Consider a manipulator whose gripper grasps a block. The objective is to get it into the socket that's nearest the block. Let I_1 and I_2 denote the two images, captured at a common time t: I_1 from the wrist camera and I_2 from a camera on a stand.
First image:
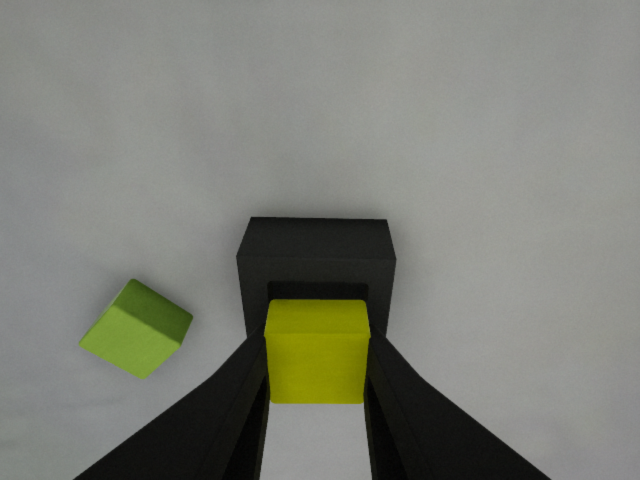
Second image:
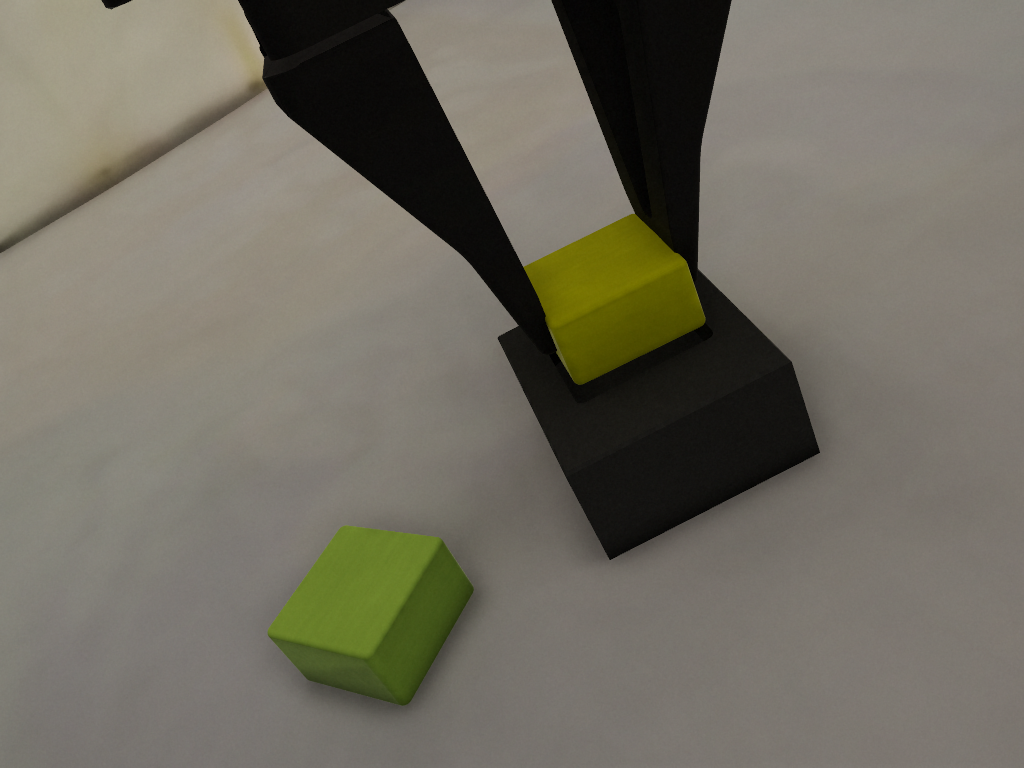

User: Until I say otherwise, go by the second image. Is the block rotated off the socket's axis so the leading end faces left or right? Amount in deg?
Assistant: left, 1°

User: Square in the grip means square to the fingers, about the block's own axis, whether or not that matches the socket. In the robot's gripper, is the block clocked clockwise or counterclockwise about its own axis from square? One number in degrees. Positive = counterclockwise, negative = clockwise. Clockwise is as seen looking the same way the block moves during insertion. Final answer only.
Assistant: 0

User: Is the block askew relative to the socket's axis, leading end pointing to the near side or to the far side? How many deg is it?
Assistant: near side, 1°

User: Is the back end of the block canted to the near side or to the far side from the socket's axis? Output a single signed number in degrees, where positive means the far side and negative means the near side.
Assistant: +1

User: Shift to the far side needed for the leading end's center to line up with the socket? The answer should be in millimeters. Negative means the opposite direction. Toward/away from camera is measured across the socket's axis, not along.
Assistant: +2.2

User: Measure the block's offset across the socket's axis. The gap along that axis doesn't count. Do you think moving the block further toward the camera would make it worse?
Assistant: Yes

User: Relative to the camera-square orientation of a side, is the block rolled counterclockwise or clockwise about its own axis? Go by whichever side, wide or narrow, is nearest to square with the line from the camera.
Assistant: counterclockwise

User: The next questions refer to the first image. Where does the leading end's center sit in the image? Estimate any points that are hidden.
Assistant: (317, 333)

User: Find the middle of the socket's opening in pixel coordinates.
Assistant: (317, 319)

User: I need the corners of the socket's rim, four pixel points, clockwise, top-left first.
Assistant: (266, 280), (369, 283), (362, 354), (272, 351)

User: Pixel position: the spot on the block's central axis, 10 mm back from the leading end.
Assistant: (317, 358)

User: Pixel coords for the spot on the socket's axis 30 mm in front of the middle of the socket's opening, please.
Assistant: (313, 405)

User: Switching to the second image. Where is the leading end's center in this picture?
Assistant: (619, 325)

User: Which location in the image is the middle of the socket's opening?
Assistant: (621, 335)

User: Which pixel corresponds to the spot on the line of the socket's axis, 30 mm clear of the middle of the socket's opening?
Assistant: (569, 214)

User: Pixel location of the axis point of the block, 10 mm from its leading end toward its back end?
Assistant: (603, 285)

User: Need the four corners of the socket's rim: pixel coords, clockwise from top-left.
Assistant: (537, 335), (659, 272), (716, 334), (578, 405)

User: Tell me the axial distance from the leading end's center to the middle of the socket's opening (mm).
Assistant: 3.7 mm

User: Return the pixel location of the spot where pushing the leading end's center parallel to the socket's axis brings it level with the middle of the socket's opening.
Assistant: (625, 339)

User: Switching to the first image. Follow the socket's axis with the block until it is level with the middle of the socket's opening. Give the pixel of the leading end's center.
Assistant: (318, 325)
